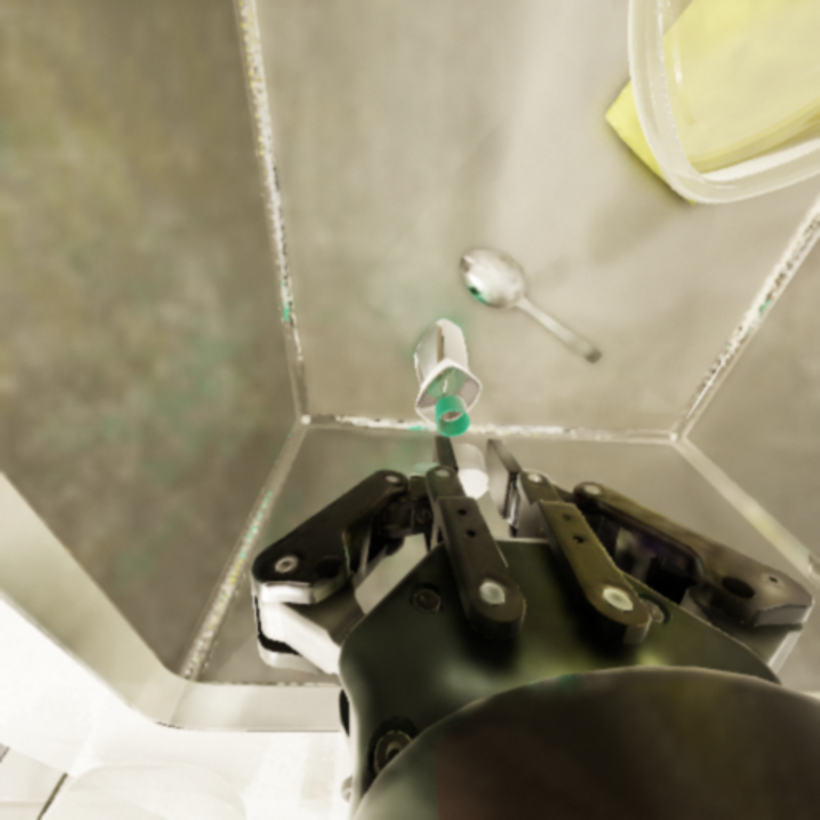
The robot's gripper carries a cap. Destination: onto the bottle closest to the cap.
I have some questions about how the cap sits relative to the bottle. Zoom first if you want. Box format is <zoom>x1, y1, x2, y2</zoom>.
<zoom>380, 360, 550, 530</zoom>
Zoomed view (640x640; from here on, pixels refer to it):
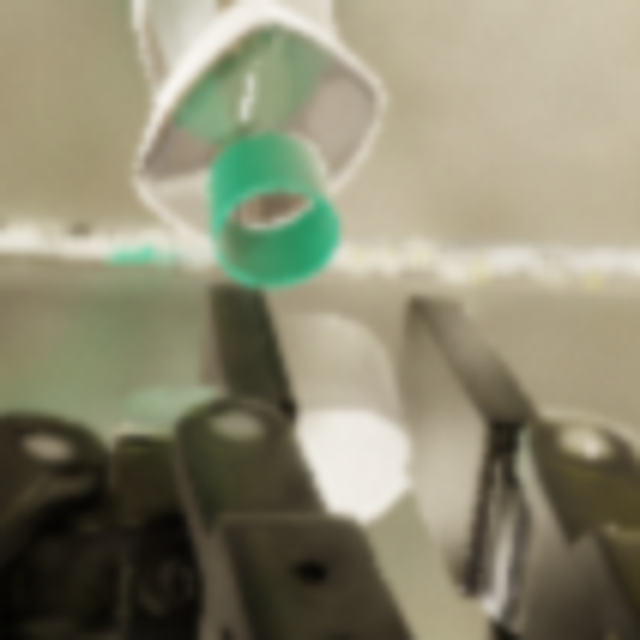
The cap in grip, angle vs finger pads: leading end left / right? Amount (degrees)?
2.3° left
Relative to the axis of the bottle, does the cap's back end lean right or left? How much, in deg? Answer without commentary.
1.4° right
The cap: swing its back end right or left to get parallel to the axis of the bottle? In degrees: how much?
1.4° left
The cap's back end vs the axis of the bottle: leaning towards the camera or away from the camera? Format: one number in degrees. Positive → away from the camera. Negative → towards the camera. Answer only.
0.6
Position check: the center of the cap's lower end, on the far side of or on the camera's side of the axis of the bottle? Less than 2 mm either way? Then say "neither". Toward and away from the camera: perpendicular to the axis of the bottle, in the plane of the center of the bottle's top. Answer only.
far side
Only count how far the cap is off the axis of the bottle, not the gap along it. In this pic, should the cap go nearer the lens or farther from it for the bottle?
Nearer
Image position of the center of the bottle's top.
(276, 237)
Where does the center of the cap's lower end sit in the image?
(305, 377)
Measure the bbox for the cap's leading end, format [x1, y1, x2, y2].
[223, 313, 387, 437]
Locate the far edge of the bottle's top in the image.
(285, 286)
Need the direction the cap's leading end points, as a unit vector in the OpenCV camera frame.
[-0.03, -0.56, 0.83]
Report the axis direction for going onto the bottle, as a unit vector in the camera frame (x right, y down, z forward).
[-0.01, -0.56, 0.83]
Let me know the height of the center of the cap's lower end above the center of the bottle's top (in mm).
29.5
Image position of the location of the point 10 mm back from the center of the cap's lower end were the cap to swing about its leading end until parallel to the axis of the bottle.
(315, 428)
